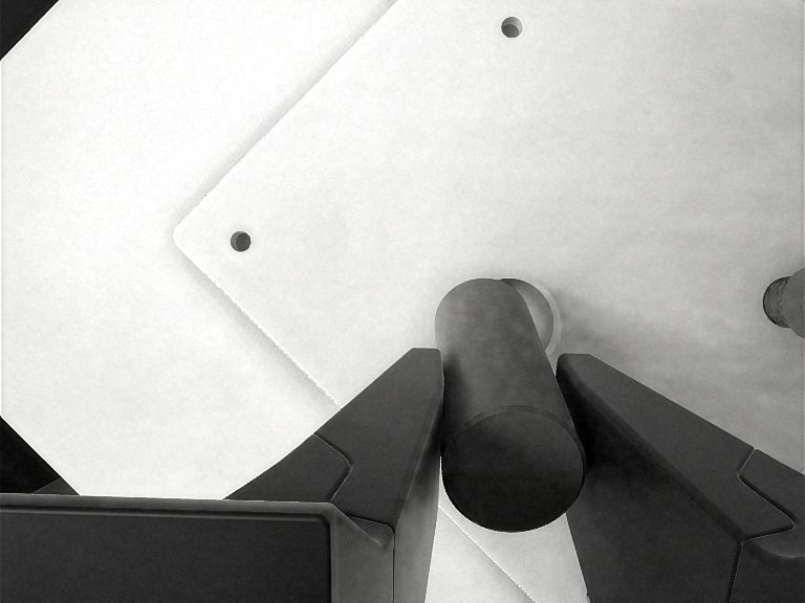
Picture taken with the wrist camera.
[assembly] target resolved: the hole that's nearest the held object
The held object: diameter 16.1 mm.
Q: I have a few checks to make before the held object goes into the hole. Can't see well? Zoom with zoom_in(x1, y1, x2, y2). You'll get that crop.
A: zoom_in(260, 140, 670, 550)
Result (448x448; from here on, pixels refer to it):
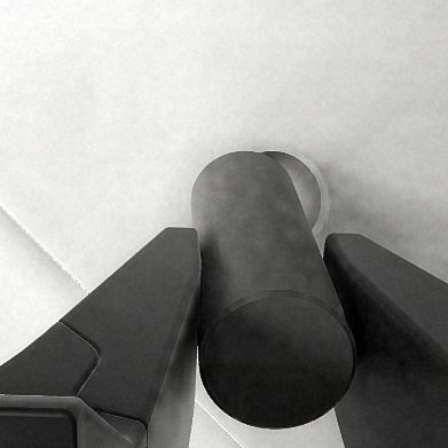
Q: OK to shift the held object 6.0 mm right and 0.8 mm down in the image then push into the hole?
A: No. Swing the held object's back end 17° up in the image, pivoting on its leading end. Then make that move, and guide it straight in.
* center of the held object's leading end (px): (242,200)
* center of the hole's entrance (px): (275,202)
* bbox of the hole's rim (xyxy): [223, 150, 328, 255]
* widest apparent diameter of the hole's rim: 106 px
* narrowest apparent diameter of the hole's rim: 104 px
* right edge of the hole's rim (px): (328,203)
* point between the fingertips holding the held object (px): (245,270)
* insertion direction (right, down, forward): [0.02, -0.02, 1.00]
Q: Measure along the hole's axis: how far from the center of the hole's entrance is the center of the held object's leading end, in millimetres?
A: Can't tell exactly from nearly end-on: probably 0 to 14 mm. A look from the side would settle it.
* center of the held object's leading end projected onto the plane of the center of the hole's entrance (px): (238,197)
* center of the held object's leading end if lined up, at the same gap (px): (282,205)
